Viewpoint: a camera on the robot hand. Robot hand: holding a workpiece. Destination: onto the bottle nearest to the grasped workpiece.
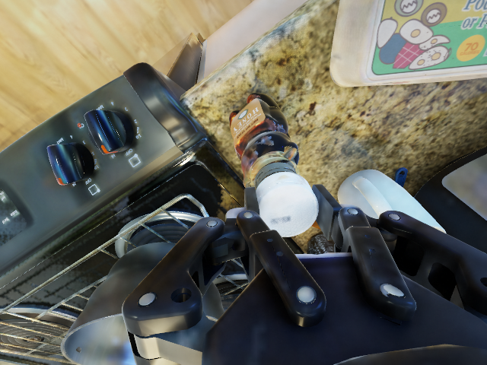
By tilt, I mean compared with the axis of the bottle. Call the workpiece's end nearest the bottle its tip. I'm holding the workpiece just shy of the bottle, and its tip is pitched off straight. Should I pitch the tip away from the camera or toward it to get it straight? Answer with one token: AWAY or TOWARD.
TOWARD
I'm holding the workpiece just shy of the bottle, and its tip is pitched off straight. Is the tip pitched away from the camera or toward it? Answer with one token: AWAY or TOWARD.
AWAY
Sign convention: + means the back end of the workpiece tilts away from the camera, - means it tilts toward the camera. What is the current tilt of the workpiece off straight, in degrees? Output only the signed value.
-14
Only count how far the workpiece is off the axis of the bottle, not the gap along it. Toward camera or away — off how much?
3 mm toward the camera.
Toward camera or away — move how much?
3 mm away from the camera.
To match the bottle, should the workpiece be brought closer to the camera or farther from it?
Farther
